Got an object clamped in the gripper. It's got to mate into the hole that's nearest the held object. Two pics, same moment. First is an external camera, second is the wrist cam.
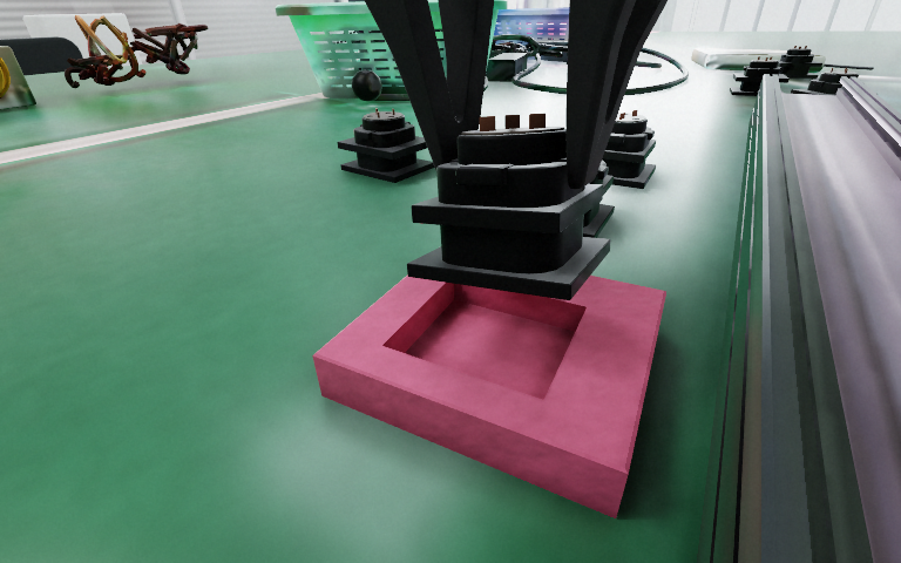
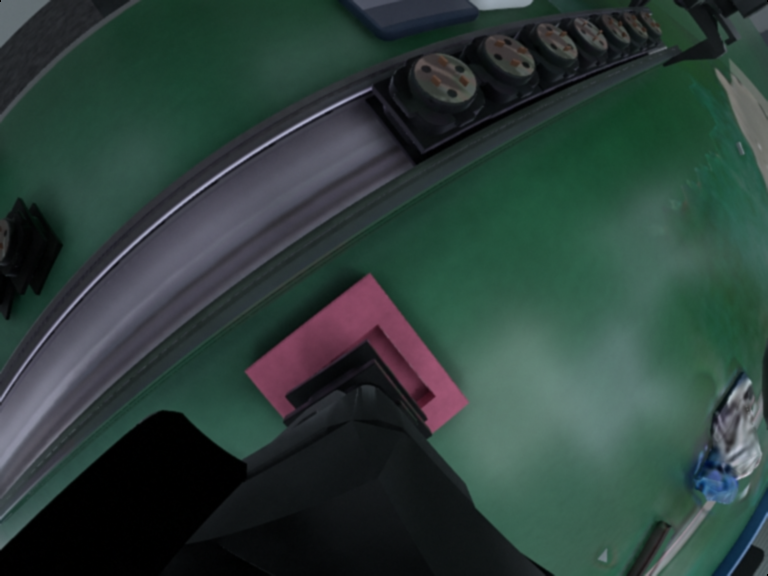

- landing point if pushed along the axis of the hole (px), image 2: x=354, y=394

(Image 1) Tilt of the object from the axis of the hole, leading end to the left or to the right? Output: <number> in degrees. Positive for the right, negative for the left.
3

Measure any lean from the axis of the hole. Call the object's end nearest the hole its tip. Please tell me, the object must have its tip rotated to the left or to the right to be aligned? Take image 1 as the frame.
To the left.

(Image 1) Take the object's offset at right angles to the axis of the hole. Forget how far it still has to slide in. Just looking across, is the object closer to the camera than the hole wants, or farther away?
farther away

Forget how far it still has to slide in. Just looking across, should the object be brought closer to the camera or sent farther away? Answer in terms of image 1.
closer

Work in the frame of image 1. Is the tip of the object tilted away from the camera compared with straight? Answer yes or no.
no

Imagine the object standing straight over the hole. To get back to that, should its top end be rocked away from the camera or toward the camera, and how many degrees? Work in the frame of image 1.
Toward the camera, 11 degrees.
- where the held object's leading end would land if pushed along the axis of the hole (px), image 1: x=510, y=314
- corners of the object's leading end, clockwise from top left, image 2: x=286, y=392, x=367, y=338, x=426, y=415, x=350, y=461
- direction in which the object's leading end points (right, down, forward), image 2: [-0.10, -0.15, 0.98]
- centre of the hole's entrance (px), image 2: x=372, y=390
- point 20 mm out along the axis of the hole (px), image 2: x=378, y=402
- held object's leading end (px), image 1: x=513, y=263

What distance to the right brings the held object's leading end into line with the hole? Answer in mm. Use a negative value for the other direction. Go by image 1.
-6

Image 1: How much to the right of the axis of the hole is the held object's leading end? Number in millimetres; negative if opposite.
6
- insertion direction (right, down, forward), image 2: [-0.15, 0.04, 0.99]
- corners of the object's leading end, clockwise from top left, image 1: x=407, y=277, x=476, y=239, x=610, y=251, x=570, y=301
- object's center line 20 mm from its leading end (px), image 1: x=512, y=192
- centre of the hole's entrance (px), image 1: x=489, y=325
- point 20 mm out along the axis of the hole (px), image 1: x=491, y=265
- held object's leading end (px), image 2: x=357, y=406

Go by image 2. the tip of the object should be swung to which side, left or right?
left

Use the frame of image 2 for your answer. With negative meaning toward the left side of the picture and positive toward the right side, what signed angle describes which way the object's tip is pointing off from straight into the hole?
+6°
